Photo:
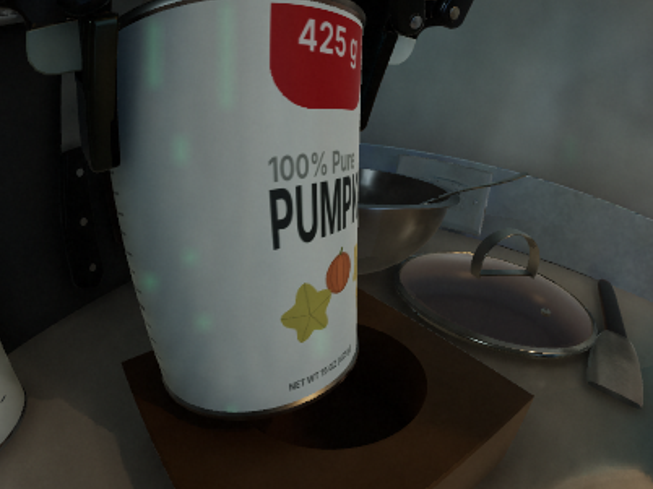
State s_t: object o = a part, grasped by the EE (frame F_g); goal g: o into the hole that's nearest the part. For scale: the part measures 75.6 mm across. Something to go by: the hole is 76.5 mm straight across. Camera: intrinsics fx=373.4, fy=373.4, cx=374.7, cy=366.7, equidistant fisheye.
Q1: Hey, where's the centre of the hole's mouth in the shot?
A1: (328, 371)

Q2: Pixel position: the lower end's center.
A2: (258, 349)

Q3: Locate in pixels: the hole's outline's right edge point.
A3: (423, 367)

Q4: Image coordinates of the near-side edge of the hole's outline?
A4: (340, 449)

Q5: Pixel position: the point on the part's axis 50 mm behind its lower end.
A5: (240, 218)

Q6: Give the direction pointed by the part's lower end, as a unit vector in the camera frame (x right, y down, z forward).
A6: [-0.03, 0.80, 0.60]

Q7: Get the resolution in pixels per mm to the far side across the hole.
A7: 1.7

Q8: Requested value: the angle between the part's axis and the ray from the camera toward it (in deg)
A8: 57°

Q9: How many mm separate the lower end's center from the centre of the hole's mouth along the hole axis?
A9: 7 mm

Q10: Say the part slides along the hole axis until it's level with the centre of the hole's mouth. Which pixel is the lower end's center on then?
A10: (259, 365)

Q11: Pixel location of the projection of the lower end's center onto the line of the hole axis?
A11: (328, 355)

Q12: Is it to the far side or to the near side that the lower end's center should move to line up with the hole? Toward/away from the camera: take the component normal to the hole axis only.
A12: near side

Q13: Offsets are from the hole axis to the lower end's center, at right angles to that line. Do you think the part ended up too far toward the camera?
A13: No

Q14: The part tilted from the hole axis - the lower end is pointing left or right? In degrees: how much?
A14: right, 4°

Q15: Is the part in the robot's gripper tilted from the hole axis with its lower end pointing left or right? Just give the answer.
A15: right
